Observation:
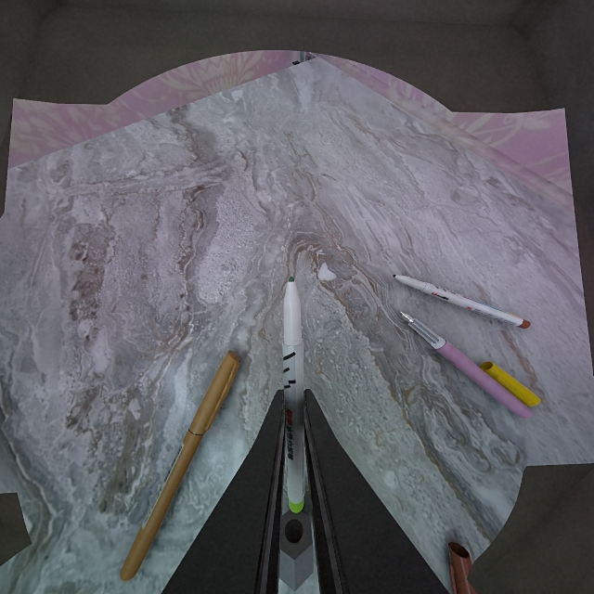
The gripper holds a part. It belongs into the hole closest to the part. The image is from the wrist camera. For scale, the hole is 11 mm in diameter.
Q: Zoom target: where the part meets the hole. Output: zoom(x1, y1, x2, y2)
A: zoom(200, 414, 380, 594)
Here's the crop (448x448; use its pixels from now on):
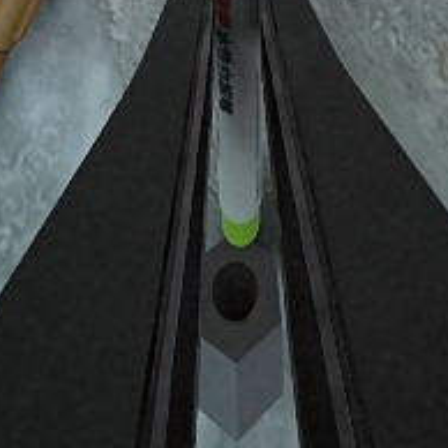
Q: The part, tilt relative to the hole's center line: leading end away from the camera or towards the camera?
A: Away
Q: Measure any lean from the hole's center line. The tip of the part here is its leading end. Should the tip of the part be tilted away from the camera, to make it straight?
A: No
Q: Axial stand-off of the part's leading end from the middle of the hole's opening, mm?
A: 18 mm
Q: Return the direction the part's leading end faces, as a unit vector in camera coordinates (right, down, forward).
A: [0.02, 0.99, 0.17]
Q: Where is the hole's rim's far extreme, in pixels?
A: (234, 261)
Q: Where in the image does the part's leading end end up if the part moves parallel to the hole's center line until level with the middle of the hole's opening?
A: (241, 304)
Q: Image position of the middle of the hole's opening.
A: (234, 289)
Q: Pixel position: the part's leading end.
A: (240, 221)
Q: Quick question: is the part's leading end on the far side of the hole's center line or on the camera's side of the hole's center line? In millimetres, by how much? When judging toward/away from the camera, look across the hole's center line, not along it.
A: 3 mm to the camera's side
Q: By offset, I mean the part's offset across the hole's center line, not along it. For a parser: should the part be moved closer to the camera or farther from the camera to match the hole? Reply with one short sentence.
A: It should be moved farther from the camera.
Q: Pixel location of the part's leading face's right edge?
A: (259, 220)
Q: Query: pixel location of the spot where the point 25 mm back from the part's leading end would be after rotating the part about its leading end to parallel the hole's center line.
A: (239, 110)
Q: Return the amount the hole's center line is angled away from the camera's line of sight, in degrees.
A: 39
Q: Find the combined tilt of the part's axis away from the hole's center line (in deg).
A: 12
